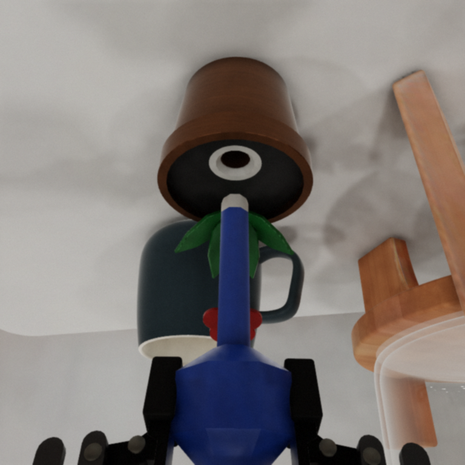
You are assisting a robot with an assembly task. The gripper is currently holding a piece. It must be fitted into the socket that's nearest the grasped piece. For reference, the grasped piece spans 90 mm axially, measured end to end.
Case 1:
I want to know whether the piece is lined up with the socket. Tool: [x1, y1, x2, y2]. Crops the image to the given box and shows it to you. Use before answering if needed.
[130, 110, 360, 340]
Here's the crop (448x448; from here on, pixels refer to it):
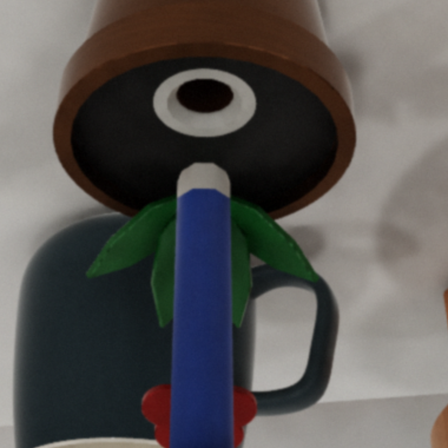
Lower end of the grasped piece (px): (203, 176)
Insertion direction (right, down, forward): [0.02, -0.85, 0.52]
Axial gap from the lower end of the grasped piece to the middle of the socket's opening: 22.4 mm
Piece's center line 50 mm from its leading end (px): (201, 420)

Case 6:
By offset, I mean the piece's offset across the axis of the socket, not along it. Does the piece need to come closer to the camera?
No.

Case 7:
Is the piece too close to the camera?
Yes.

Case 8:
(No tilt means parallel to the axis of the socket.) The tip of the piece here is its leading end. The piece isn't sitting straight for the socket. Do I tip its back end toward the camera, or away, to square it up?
Away

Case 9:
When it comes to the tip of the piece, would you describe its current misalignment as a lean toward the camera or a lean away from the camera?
Away
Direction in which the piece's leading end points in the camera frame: [0.01, -0.82, 0.57]
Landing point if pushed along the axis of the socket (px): (205, 89)
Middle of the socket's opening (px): (204, 104)
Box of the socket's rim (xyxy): [169, 80, 239, 126]
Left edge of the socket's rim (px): (169, 103)
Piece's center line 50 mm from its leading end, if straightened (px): (198, 425)
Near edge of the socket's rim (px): (205, 80)
